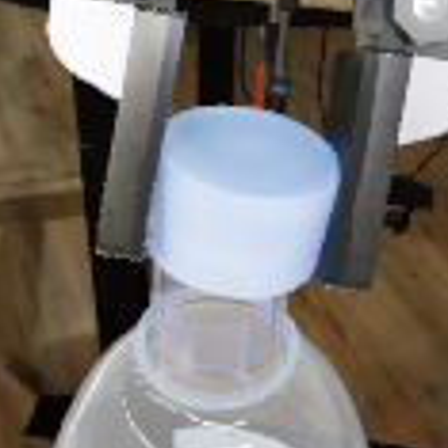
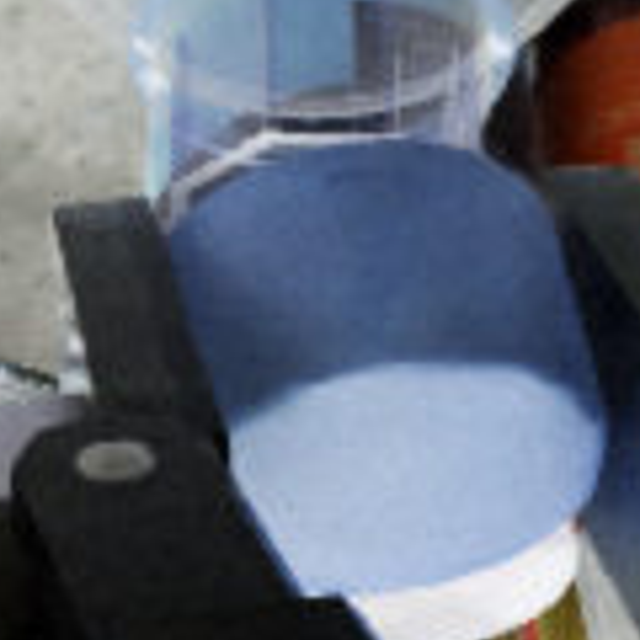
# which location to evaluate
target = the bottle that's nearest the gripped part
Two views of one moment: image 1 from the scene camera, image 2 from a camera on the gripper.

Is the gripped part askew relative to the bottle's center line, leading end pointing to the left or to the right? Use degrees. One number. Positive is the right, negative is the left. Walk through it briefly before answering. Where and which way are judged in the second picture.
Leading end at (349, 277)
10 mm back along its center line: (373, 386)
If it were straight, that would be at (352, 393)
The difference has a component of 21.1 px to the right
At about 14.4 px/mm, that's 21.1 / 14.4 = 1.5 mm
Its back end leans asin(1.5 / 10) = 9° that way, so its leading end points to the left
Answer: -9
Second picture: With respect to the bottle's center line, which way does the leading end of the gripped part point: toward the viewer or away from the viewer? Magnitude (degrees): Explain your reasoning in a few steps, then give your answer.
If it were straight, the gripped part would be seen about 55° from end-on
It's seen about 52° from end-on
Its back end leans 55 - 52 = 3° toward the viewer, so its leading end points away from the viewer
Answer: 3 degrees away
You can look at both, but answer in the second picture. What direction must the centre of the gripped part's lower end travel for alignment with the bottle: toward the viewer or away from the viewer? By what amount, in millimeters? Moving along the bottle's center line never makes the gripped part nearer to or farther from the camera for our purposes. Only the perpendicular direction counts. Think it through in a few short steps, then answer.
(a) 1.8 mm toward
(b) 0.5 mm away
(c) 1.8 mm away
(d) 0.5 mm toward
The second picture: leading end at (349, 277), bottle at (321, 228)
The first picture: leading end at (230, 241), bottle at (219, 273)
Let g be the gap along the axis, d the offset away from the second picture's camera, and s the offset to the right in the second picture
s ≈ 1.9 mm
In the second picture it looks 3.7 mm out along the axis: 0.81 g + 0.59 d = 3.7
In the first picture it looks 5.6 mm out along the axis: 0.73 g - 0.68 d + 0.07 s = 5.6
Solving: g = 5.8 mm, d = -1.8 mm
Answer: c
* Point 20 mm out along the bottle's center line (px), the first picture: (222, 181)
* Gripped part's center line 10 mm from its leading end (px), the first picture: (241, 192)
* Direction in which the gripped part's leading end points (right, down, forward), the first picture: [-0.17, 0.79, 0.58]
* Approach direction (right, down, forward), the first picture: [-0.04, 0.75, 0.66]
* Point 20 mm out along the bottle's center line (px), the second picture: (325, 457)
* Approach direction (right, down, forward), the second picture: [0.08, -0.81, 0.58]
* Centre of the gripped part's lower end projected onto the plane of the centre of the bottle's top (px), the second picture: (347, 213)
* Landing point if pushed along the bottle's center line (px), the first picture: (229, 266)
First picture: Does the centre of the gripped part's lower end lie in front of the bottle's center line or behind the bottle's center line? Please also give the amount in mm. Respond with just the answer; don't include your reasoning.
2.0 mm behind
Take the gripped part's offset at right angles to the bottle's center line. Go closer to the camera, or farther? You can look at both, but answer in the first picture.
Closer.
